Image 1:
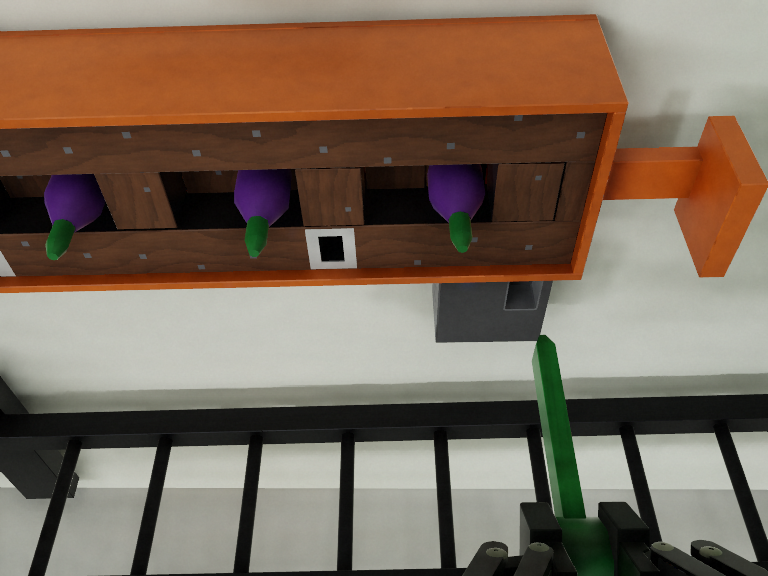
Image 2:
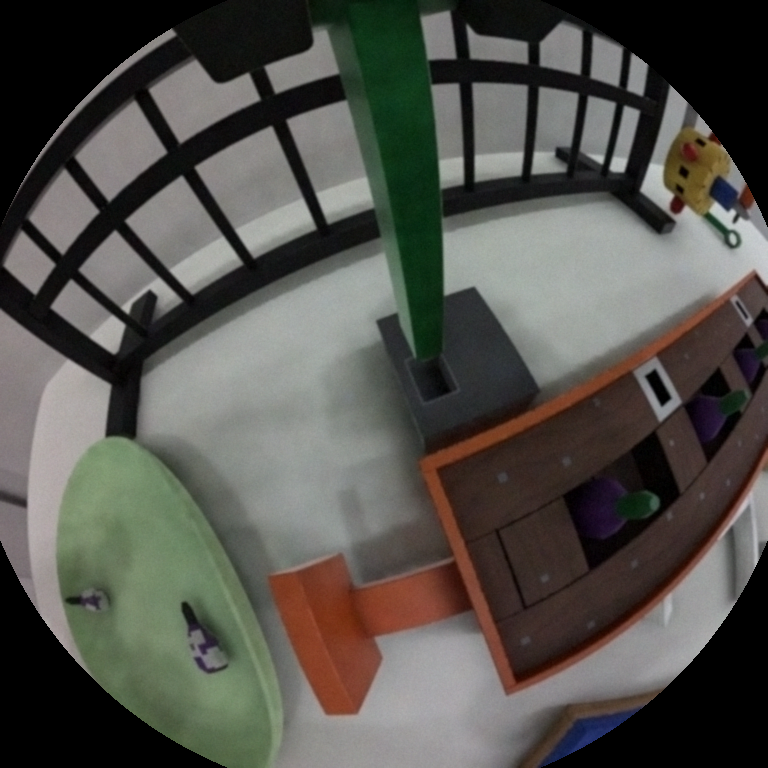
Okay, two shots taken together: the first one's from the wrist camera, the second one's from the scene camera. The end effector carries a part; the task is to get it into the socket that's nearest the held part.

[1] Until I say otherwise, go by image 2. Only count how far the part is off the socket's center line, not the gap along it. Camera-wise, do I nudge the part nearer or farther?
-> farther
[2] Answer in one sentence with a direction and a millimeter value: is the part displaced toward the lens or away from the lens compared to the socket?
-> It is displaced 4 mm toward the lens.
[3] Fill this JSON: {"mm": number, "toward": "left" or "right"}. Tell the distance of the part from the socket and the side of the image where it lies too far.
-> {"mm": 2, "toward": "left"}
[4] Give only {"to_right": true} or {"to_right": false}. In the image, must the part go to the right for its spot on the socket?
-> {"to_right": true}
